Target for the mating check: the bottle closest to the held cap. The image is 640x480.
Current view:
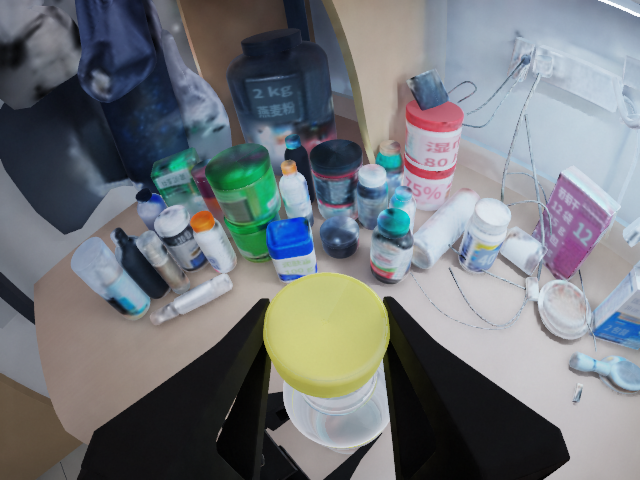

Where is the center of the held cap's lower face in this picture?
(326, 343)

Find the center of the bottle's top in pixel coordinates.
(332, 360)

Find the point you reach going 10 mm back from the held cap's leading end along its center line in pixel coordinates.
(326, 332)

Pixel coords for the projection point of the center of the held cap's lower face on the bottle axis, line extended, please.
(326, 337)

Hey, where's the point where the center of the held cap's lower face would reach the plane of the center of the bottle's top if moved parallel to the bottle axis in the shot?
(333, 366)

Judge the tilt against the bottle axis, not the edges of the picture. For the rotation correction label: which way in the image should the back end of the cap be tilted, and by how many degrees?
Left, 6°

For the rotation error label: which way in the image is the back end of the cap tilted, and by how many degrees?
Right, 6°

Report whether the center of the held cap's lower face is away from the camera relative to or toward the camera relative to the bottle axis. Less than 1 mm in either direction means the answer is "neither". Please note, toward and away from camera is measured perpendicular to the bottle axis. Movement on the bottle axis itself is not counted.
Toward

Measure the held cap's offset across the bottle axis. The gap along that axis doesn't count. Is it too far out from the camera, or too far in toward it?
Too far in toward the camera, 2.6 mm.
